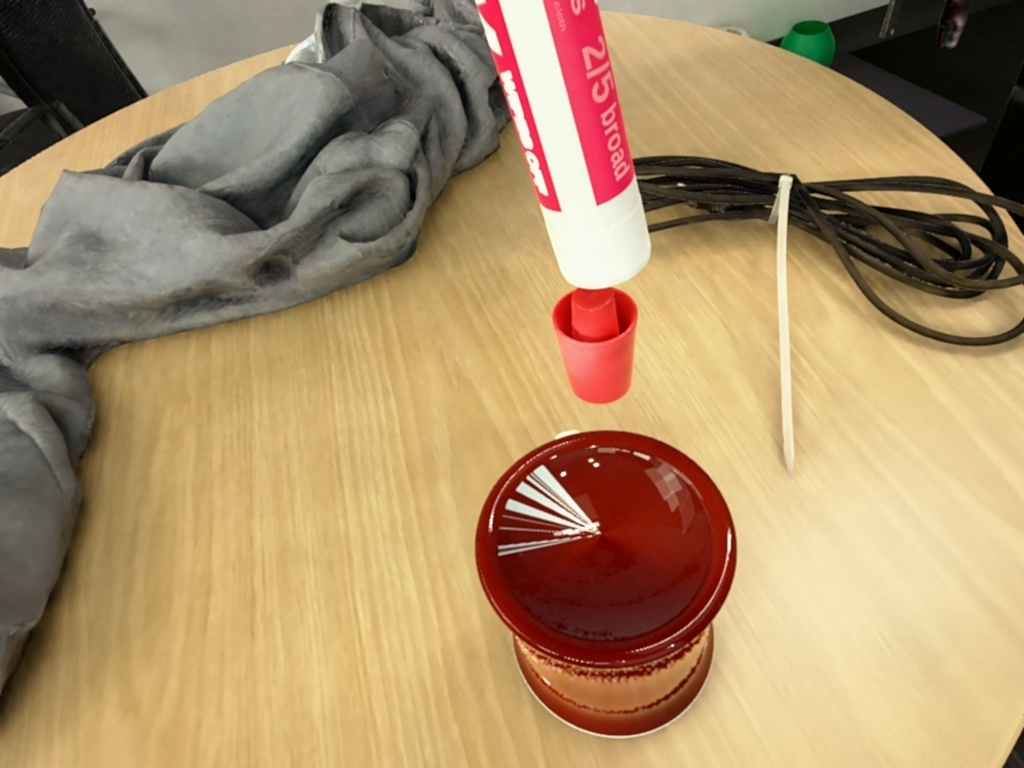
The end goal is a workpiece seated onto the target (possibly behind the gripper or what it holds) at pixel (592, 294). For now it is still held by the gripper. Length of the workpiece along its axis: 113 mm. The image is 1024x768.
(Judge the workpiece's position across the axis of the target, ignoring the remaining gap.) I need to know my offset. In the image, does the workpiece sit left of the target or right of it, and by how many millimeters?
Right of it, 3.1 mm
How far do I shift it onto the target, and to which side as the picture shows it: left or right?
3.1 mm to the left
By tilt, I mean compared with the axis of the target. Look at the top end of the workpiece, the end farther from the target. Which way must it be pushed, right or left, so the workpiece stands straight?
Right
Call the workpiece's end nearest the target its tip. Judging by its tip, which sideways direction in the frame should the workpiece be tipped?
Left
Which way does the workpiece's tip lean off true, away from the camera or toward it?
Toward
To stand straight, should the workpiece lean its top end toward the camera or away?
toward
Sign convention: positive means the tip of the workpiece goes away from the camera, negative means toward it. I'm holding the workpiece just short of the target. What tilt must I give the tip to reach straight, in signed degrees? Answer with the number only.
5
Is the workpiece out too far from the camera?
No
